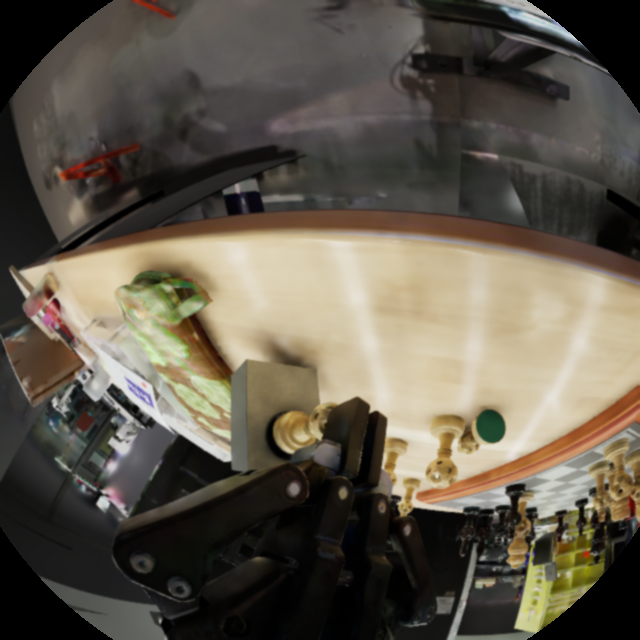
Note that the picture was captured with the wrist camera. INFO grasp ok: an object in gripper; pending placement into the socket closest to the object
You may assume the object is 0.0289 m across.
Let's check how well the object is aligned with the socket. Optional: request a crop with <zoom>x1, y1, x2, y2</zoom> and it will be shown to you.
<zoom>230, 380, 340, 490</zoom>
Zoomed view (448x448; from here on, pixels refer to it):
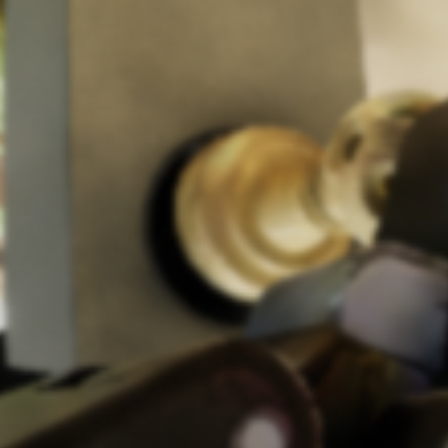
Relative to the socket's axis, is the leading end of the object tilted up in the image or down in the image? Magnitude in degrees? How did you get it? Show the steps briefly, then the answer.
Leading end at (255, 216)
30 mm back along its center line: (357, 188)
If it were straight, that would be at (353, 191)
The difference has a component of 1.8 px up in the image
At about 6.96 px/mm, that's 1.8 / 6.96 = 0.3 mm
Its tail end leans asin(0.3 / 30) = 1° that way, so its leading end points down in the image
Final answer: 1 deg down
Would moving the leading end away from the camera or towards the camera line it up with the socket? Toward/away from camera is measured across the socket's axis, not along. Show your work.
Leading end at (255, 216), socket at (242, 230)
Gap along the axis ≈ 2.5 mm
Pushed straight in, it lands at (248, 218)
Its miss has a component of 9.1 px away from the camera
Scale that way ≈ 5.38 px/mm
Offset = 9.1 / 5.38 = 1.7 mm
Final answer: towards
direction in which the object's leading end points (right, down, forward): [-0.56, 0.47, 0.68]
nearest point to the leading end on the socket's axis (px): (249, 228)
